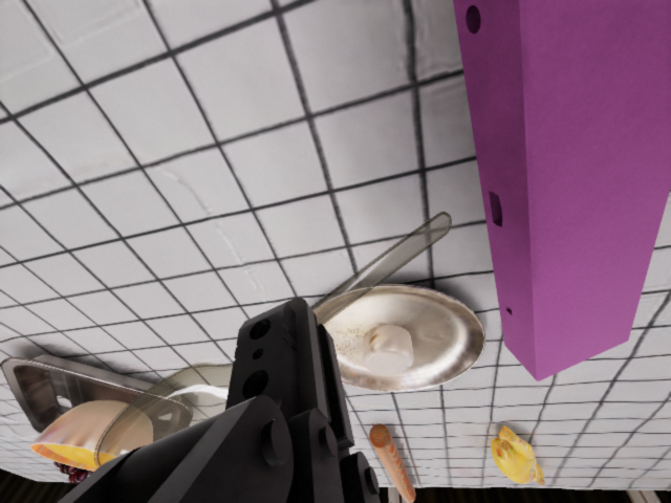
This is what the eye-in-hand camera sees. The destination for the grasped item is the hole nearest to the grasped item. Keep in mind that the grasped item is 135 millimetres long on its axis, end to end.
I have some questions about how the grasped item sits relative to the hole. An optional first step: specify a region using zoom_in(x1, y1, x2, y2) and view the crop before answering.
zoom_in(380, 130, 580, 330)
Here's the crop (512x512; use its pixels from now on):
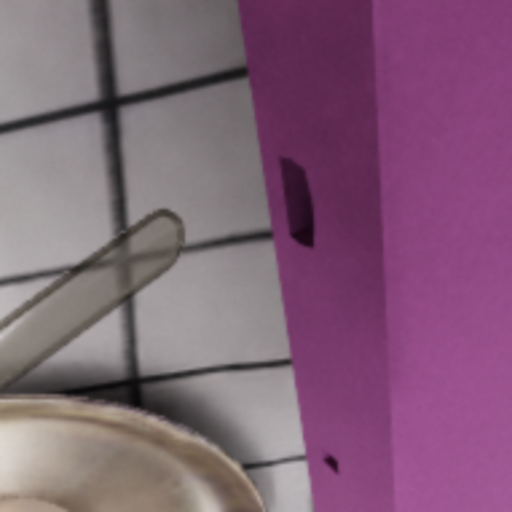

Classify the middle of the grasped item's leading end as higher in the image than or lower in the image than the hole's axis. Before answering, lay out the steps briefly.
Leading end at (183, 224), hole at (298, 205)
Gap along the axis ≈ 15.1 mm
Pushed straight in, it lands at (280, 176)
Its miss has a component of 33.8 px toward the top of the picture
Scale that way ≈ 7.11 px/mm
Offset = 33.8 / 7.11 = 4.8 mm
So: higher

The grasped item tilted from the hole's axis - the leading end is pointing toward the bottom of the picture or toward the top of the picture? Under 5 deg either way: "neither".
up

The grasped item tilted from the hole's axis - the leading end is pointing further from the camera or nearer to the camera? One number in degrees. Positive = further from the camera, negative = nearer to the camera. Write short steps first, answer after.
If it were straight, the grasped item would be seen about 71° from end-on
It's seen about 60° from end-on
Its tail end leans 71 - 60 = 11° nearer to the camera, so its leading end points further from the camera
So: 11

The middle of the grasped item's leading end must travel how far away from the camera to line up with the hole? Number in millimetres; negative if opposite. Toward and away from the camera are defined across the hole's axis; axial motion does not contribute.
-0.3
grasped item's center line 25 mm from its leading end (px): (47, 323)
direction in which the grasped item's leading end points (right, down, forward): [0.81, -0.56, 0.14]
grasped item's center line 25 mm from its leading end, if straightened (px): (26, 303)
